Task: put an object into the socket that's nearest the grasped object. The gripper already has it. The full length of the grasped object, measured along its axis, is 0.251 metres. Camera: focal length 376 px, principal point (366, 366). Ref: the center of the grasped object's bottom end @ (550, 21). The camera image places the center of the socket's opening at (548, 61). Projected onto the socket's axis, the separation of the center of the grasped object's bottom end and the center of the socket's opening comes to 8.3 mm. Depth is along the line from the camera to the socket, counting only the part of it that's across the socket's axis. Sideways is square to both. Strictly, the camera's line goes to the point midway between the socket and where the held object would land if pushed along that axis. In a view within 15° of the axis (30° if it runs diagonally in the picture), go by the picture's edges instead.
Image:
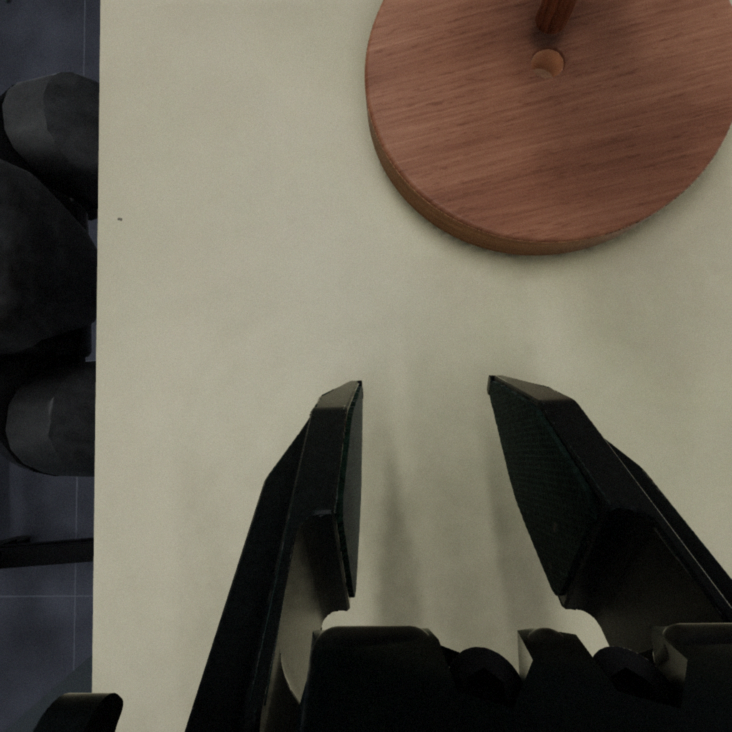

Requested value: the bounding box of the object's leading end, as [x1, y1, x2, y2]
[534, 6, 567, 35]

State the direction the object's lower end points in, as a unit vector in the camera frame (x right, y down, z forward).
[0.07, 0.10, 0.99]

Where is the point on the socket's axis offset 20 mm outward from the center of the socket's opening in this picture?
(572, 10)

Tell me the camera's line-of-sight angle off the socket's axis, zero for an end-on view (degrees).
45

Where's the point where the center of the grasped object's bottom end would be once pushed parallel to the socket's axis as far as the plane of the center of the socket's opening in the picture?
(542, 41)

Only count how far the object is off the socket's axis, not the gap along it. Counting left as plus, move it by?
-5 mm

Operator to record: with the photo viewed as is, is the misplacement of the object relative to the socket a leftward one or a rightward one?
Leftward

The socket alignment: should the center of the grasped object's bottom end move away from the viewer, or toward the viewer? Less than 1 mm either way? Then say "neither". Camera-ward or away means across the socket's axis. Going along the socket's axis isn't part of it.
Toward

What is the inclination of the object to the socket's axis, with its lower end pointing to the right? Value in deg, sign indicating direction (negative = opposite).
1
